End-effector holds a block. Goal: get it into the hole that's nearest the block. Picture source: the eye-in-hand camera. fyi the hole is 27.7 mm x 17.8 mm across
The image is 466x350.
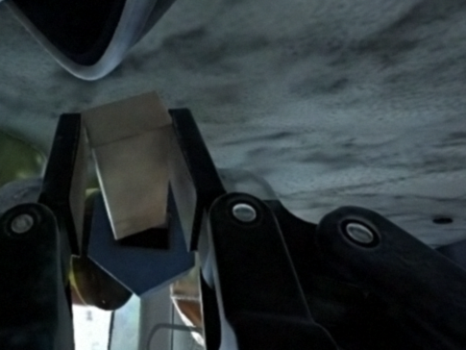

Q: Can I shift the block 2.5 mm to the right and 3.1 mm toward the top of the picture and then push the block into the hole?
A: Not yet. That move goes the wrong way. Tilt the block's tail end 8° toward the bottom of the picture, pivoting on its leading end. Roll it 24° clockwise, as seen from its tail end. Move the block 2.5 mm to the right and 3.1 mm toward the bottom of the picture. Then guide it straight in.

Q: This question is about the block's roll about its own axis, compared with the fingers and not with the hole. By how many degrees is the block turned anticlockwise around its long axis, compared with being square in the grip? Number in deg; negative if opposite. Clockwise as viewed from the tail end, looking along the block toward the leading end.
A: 15
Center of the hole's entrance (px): [142, 228]
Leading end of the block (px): [135, 217]
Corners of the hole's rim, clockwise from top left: [116, 208], [170, 212], [169, 249], [112, 244]
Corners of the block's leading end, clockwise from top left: [107, 211], [154, 195], [165, 223], [115, 240]

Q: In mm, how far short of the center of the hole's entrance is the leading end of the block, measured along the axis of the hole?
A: Hard to tell when looking along the axis: probably 2 to 20 mm. A side view would settle it.
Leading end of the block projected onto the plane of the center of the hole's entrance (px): [136, 222]
